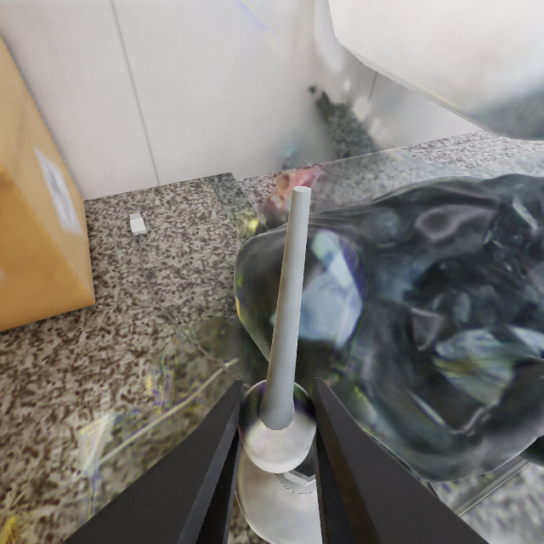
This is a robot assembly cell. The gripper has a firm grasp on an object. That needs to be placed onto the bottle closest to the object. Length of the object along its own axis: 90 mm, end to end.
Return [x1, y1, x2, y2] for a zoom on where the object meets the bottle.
[170, 334, 380, 544]
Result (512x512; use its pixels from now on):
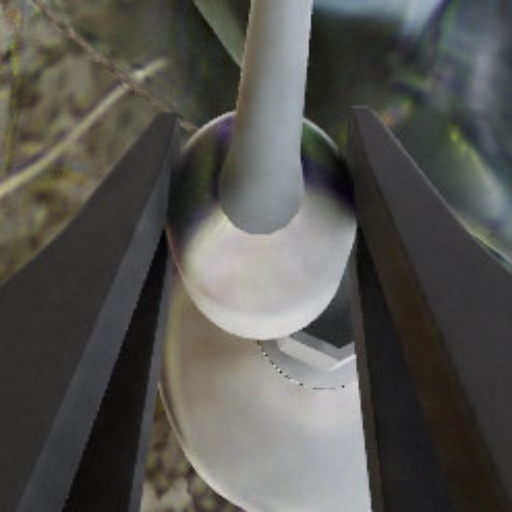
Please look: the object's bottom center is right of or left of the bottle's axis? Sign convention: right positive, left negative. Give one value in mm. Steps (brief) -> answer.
Bottom at [261, 238], bottle at [334, 280]
Gap along the axis ≈ 4.9 mm
Pushed straight on, it lands at [259, 246]
Its miss has a component of 74.3 px left
Scale that way ≈ 6.61 px/mm
Offset = 74.3 / 6.61 = 11.2 mm
Final answer: -11.2
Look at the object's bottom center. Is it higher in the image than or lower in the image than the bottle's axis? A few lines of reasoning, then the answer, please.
Bottom at [261, 238], bottle at [334, 280]
Gap along the axis ≈ 4.9 mm
Pushed straight on, it lands at [259, 246]
Its miss has a component of 33.1 px up in the image
Scale that way ≈ 7.43 px/mm
Offset = 33.1 / 7.43 = 4.5 mm
Final answer: higher
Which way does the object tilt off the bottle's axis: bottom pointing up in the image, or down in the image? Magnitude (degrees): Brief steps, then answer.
Bottom at [261, 238]
50 mm back along its center line: [260, 102]
If it were straight, that would be at [295, 109]
The difference has a component of 6.8 px up in the image
At about 10.15 px/mm, that's 6.8 / 10.15 = 0.7 mm
Its back end leans asin(0.7 / 50) = 1° that way, so its bottom points down in the image
Final answer: down, 1 degree
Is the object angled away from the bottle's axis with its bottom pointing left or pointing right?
right
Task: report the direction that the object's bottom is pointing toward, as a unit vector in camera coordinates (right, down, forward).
[0.01, 0.66, 0.75]
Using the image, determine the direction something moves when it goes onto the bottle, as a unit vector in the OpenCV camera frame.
[-0.05, 0.64, 0.76]
